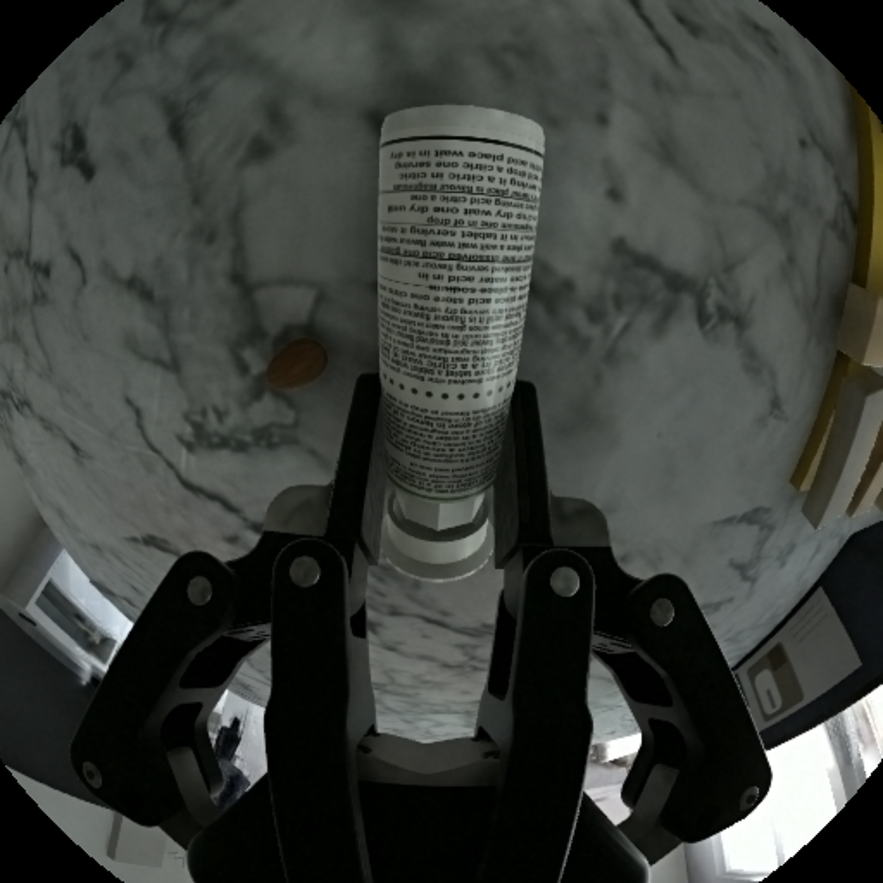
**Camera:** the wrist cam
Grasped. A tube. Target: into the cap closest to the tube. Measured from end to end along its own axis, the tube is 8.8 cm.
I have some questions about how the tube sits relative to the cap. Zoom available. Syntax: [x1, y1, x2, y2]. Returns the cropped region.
[260, 130, 720, 590]
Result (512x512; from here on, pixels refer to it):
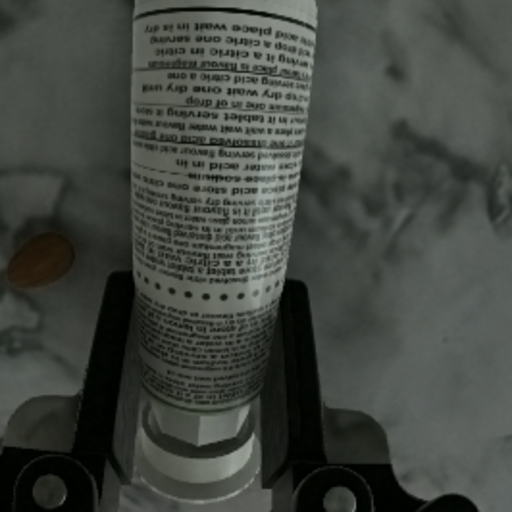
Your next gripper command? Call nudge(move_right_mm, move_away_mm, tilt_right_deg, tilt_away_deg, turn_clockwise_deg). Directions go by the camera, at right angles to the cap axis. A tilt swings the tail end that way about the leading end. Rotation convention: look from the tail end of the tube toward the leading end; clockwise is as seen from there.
nudge(-0.2, 1.6, 0, 4, 0)
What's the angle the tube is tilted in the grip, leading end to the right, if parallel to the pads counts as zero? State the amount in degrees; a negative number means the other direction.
1
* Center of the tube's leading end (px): (199, 409)
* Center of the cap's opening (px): (198, 417)
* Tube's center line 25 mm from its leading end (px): (205, 322)
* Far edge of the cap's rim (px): (200, 387)
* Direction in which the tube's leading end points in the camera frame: [-0.05, 0.81, 0.59]
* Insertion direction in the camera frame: [-0.05, 0.85, 0.53]
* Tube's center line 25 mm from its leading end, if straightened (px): (204, 318)
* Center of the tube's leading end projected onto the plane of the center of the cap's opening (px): (199, 421)
